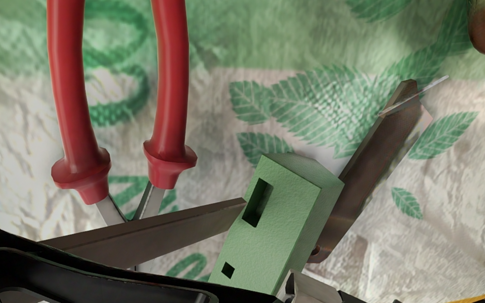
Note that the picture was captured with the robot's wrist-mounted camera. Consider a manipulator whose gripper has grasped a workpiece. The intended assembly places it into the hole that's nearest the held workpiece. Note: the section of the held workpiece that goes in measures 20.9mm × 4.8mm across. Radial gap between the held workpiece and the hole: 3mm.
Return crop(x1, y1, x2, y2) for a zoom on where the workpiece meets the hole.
crop(90, 73, 320, 303)
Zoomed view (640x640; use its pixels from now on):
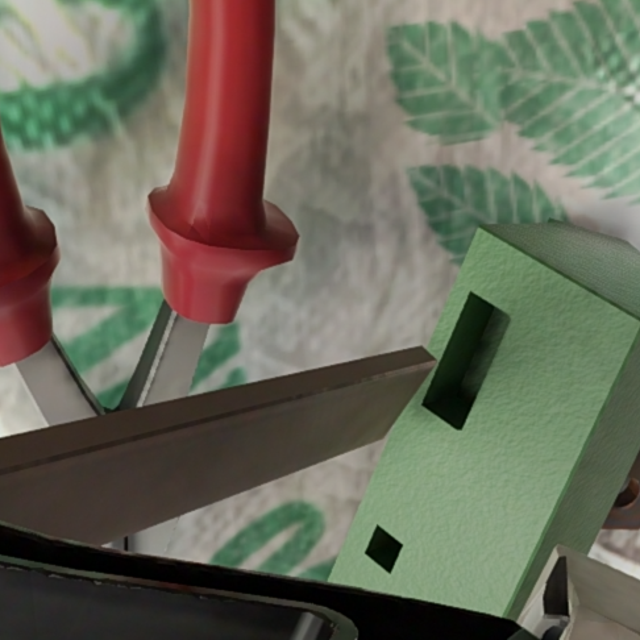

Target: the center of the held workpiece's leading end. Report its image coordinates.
(402, 393)

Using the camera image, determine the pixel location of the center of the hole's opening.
(465, 362)

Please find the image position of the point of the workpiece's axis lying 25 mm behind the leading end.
(336, 413)

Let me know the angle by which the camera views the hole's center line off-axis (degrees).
32

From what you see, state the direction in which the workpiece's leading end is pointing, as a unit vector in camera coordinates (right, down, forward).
[0.46, -0.01, 0.89]

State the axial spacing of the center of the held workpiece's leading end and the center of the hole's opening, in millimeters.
12

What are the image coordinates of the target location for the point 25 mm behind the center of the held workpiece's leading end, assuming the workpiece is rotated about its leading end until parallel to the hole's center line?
(323, 411)

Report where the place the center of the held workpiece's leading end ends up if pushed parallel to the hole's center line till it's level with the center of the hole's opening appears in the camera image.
(435, 385)

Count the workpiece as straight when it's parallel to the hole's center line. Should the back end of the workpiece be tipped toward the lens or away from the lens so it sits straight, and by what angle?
Away from the lens, 6°

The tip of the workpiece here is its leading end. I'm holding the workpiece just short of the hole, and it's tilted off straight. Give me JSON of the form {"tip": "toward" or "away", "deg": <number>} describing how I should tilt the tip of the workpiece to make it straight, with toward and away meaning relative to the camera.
{"tip": "toward", "deg": 6}

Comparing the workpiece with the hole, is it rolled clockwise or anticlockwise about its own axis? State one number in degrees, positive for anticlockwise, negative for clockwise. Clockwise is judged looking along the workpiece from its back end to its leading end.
-11

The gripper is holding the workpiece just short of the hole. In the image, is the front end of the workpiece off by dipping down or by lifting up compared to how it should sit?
up

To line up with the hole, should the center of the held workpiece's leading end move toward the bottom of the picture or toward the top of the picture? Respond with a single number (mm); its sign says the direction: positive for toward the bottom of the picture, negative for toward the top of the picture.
-3

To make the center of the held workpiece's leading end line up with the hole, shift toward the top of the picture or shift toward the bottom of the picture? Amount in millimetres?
3 mm up

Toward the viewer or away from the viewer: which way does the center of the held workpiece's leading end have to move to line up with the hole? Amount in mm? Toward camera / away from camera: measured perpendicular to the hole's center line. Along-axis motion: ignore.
8 mm toward

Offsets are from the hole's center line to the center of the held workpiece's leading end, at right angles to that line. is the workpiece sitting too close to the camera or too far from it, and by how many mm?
too far from the camera, 8 mm

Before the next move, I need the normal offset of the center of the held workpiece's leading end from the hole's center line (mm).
9
